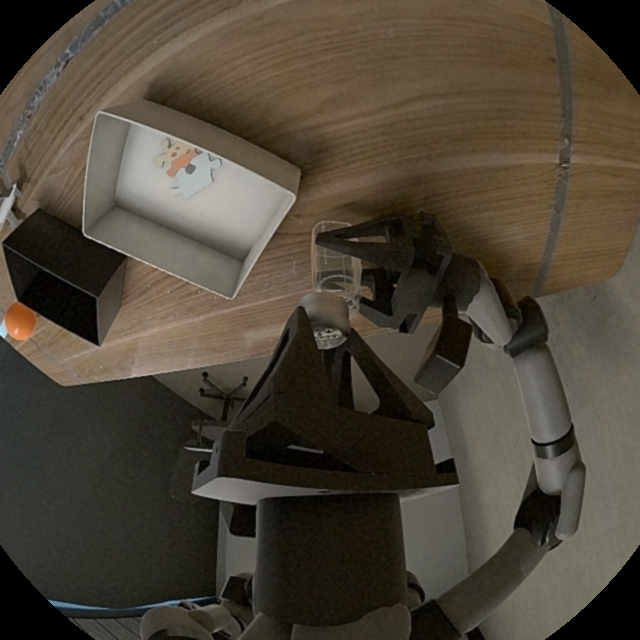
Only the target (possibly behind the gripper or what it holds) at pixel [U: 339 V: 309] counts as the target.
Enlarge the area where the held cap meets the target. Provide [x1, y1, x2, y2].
[230, 200, 390, 360]
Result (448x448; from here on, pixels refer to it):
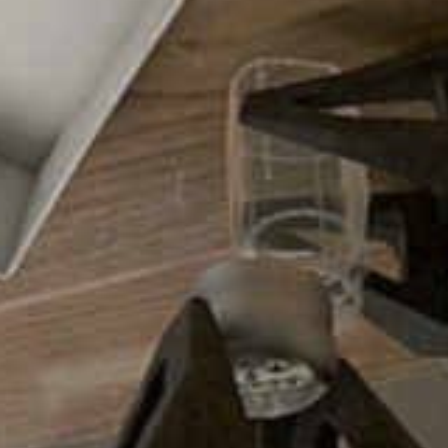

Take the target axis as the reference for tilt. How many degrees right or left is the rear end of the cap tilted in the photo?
3° left.

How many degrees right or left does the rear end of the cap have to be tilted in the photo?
3° right.

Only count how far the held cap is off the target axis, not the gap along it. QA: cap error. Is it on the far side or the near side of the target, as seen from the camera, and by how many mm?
Near side, 19.4 mm

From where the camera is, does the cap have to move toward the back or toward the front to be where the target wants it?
back

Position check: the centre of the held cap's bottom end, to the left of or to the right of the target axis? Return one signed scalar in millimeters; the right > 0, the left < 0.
-11.1

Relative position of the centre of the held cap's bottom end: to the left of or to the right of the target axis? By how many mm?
11.1 mm left

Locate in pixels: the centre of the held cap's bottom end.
(259, 307)

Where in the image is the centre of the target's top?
(305, 305)

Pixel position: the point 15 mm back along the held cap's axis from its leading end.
(256, 361)

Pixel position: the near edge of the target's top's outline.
(304, 263)

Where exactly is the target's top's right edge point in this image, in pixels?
(363, 302)

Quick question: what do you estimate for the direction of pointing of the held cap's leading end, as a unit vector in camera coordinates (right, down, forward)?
[0.04, -0.79, 0.62]

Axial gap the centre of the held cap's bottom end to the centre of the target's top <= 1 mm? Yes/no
no

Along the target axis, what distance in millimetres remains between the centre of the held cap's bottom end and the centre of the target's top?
18.0 mm

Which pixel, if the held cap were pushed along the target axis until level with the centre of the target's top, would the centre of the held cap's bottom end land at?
(258, 253)
